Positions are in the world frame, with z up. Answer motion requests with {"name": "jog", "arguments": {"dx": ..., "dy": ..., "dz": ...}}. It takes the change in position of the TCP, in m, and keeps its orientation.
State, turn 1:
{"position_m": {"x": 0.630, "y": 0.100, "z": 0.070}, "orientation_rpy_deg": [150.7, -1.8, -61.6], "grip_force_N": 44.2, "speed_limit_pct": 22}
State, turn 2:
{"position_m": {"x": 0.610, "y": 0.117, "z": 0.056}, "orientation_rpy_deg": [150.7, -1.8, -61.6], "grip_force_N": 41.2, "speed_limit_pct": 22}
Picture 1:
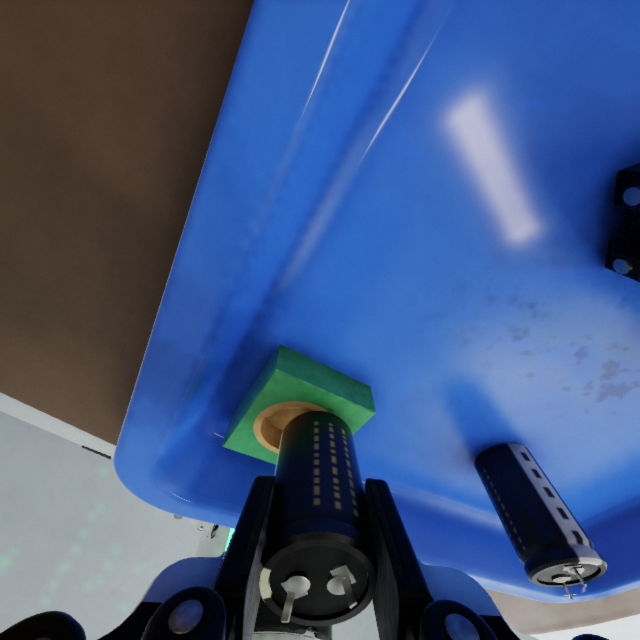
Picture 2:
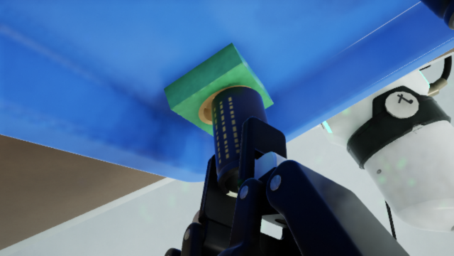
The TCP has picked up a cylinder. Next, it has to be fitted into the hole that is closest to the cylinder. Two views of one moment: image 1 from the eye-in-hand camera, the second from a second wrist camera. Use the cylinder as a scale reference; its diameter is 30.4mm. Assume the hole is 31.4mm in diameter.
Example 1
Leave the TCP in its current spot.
{"name": "jog", "arguments": {"dx": 0.000, "dy": 0.000, "dz": 0.000}}

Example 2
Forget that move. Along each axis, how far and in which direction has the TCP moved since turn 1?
{"x": -0.020, "y": 0.017, "z": -0.014}

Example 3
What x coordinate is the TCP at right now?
0.610
